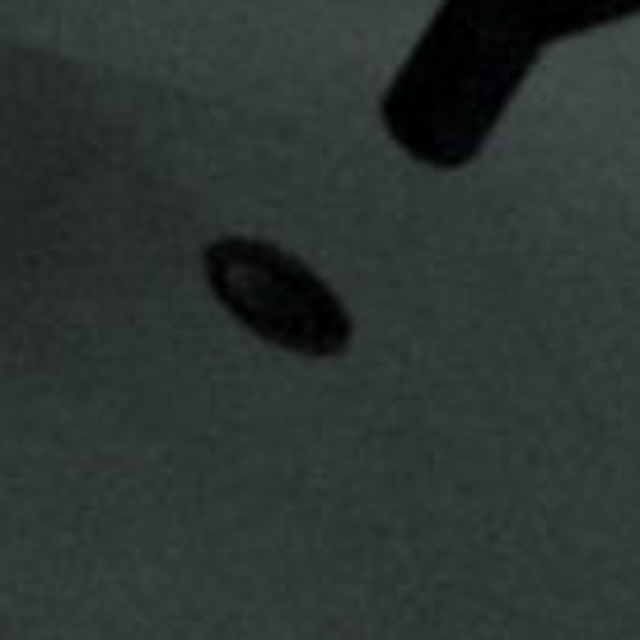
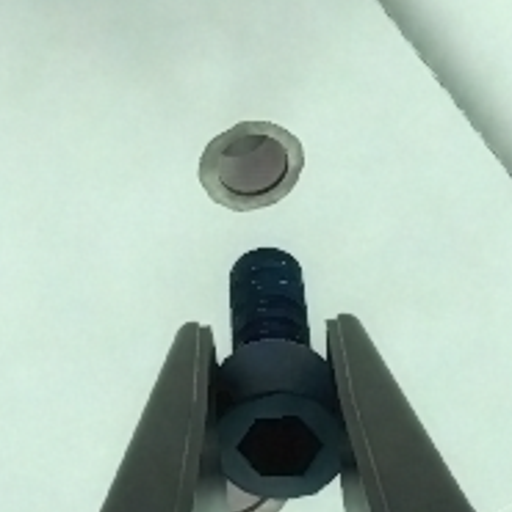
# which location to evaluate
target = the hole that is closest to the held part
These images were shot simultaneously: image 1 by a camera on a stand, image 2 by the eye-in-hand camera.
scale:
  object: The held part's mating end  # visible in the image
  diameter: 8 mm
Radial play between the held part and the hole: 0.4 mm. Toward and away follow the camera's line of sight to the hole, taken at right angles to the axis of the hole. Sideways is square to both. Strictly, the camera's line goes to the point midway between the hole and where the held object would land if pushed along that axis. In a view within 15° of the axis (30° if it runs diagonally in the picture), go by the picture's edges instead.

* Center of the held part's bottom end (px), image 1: [426, 130]
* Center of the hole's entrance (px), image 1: [277, 294]
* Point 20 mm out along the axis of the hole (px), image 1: [412, 101]
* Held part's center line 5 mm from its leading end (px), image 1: [455, 85]
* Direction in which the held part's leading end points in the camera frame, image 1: [-0.39, 0.69, 0.61]
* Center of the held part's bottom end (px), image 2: [265, 276]
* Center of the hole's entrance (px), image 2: [253, 165]
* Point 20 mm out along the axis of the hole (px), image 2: [291, 257]
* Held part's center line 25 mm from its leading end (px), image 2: [277, 424]
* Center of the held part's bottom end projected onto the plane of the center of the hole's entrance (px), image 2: [230, 182]
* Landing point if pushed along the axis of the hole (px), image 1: [290, 325]
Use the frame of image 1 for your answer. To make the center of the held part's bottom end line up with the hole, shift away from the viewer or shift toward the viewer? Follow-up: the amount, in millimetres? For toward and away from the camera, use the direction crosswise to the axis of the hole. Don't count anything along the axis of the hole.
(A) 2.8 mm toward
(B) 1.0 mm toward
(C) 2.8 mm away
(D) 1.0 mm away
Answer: C
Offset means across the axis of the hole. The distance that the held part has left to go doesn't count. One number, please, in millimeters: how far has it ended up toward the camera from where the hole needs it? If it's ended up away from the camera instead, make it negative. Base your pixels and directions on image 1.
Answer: +2.8 mm
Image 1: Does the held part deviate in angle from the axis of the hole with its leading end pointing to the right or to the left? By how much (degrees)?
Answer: Right, 2°
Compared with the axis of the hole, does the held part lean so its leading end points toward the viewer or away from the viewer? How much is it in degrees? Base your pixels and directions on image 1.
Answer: Away, 10°
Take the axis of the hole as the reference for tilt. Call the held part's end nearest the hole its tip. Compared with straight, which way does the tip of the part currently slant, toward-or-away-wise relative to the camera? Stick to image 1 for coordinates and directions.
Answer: Away from the camera
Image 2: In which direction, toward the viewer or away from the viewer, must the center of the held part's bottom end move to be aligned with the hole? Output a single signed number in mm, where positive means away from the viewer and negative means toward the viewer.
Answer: -1.1
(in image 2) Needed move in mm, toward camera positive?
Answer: 1.1 mm
